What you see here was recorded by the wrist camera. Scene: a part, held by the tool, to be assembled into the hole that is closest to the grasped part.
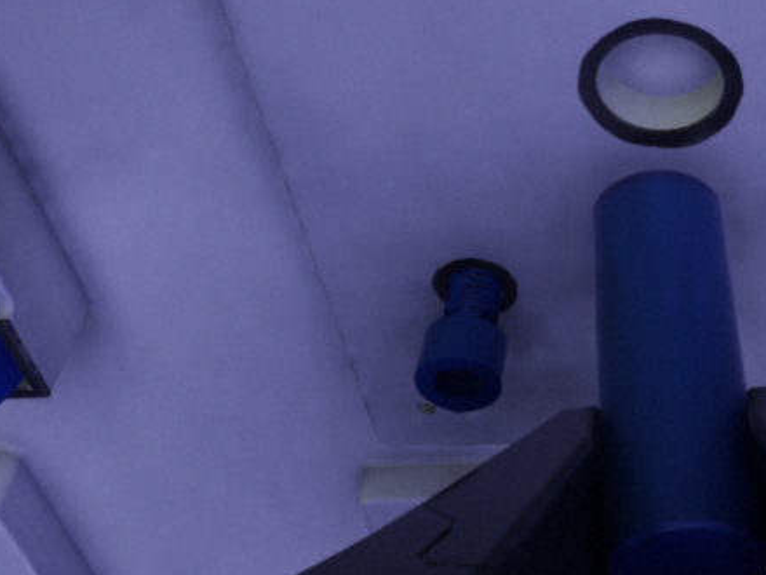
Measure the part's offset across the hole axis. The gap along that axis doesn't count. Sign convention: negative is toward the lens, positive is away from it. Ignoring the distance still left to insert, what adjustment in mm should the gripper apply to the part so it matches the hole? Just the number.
-2.1
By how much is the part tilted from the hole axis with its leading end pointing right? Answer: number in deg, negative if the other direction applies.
-6
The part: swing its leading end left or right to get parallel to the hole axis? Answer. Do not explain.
Right
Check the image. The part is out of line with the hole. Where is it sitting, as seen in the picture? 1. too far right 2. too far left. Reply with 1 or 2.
1
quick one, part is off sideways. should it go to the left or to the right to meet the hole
to the left
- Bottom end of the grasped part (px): [656, 215]
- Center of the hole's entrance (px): [659, 85]
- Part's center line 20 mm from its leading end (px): [667, 340]
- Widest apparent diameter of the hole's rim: 129 px
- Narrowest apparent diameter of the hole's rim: 100 px
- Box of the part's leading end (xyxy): [590, 166, 722, 261]
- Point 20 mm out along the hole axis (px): [653, 188]
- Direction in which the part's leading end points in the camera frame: [-0.05, -0.66, 0.75]
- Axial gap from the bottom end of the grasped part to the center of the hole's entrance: 22.5 mm
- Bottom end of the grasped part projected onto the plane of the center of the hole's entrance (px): [663, 98]
